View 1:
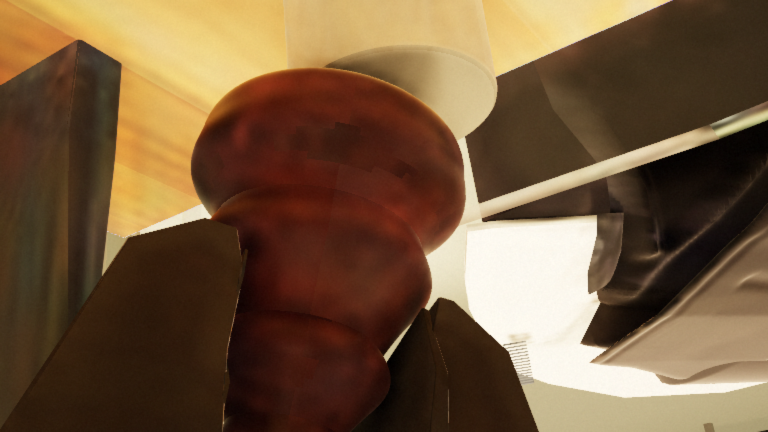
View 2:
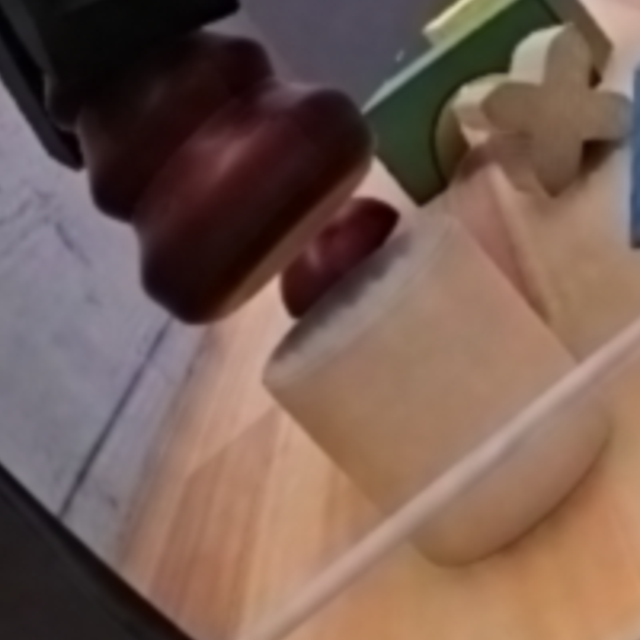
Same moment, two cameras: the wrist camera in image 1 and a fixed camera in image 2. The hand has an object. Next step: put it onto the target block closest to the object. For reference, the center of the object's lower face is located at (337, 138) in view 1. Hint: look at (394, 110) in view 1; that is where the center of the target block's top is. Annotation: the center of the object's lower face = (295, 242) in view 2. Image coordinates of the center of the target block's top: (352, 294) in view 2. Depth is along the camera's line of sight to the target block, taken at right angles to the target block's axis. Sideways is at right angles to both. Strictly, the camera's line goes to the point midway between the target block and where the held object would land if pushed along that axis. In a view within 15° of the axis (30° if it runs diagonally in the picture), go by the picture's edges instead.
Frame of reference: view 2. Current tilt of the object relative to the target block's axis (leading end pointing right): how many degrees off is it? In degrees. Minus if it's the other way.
4.5

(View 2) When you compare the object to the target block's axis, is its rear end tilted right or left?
left

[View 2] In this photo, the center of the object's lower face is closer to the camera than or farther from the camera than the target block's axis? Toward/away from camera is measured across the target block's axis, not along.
farther

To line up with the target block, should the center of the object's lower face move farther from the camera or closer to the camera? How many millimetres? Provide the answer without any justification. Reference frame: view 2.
10.2 mm closer

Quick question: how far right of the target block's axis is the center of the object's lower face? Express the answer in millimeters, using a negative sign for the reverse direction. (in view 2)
-1.1

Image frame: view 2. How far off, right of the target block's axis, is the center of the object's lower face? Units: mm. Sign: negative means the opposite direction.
-1.1

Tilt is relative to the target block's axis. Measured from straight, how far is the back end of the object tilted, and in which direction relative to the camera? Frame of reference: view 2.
13.3°, away from the camera

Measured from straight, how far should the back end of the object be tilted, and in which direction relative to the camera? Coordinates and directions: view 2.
13.3°, toward the camera
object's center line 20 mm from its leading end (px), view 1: (311, 277)
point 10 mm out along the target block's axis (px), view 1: (402, 175)
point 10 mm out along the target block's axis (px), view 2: (294, 227)
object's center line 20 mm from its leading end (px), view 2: (178, 126)
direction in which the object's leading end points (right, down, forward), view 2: [0.71, 0.70, 0.13]
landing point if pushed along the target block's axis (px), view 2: (335, 288)
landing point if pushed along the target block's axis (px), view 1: (333, 89)
